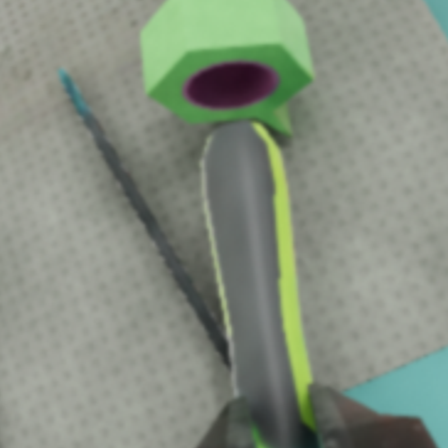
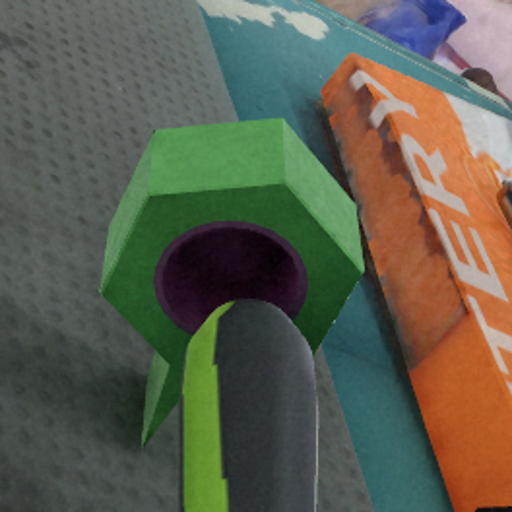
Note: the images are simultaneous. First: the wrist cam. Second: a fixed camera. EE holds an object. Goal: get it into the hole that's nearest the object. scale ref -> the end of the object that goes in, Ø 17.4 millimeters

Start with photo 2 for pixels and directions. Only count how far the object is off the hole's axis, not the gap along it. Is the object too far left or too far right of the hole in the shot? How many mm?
Right, 2.5 mm
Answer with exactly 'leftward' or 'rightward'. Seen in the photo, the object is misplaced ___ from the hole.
rightward
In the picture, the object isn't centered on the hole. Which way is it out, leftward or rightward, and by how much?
Rightward, 2.5 mm
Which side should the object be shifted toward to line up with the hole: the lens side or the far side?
the far side
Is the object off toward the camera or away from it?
toward
